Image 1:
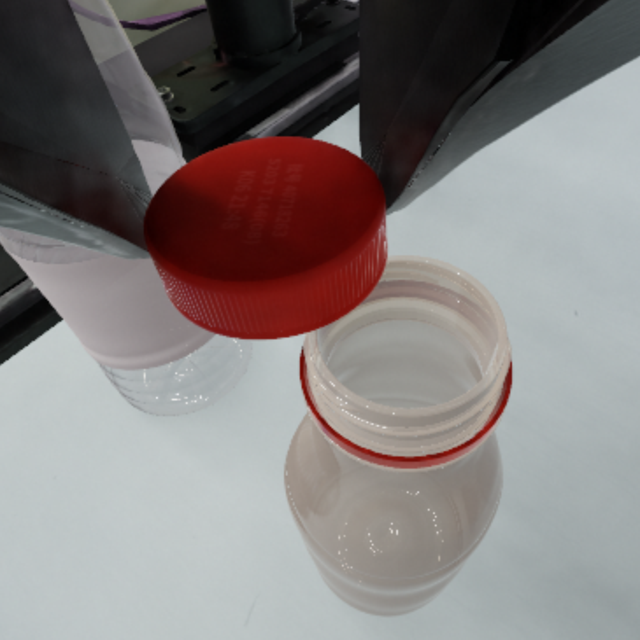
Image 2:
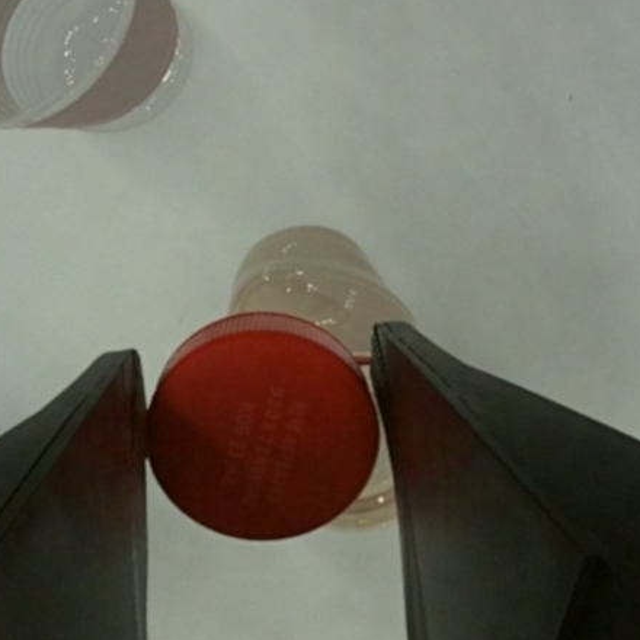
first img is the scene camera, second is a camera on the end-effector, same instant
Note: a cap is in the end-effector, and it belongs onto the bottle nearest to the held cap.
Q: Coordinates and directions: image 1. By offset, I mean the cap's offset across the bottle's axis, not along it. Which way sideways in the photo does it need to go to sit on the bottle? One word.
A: right
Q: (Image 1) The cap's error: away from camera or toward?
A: Away from the camera.
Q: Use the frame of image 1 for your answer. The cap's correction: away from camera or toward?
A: Toward the camera.
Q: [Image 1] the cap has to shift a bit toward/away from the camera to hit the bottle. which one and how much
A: toward, 14.7 mm
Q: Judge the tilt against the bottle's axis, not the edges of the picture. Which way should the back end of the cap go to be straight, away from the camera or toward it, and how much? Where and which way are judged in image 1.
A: Toward the camera, 4 degrees.
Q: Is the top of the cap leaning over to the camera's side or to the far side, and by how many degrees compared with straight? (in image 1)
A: To the far side, 4 degrees.
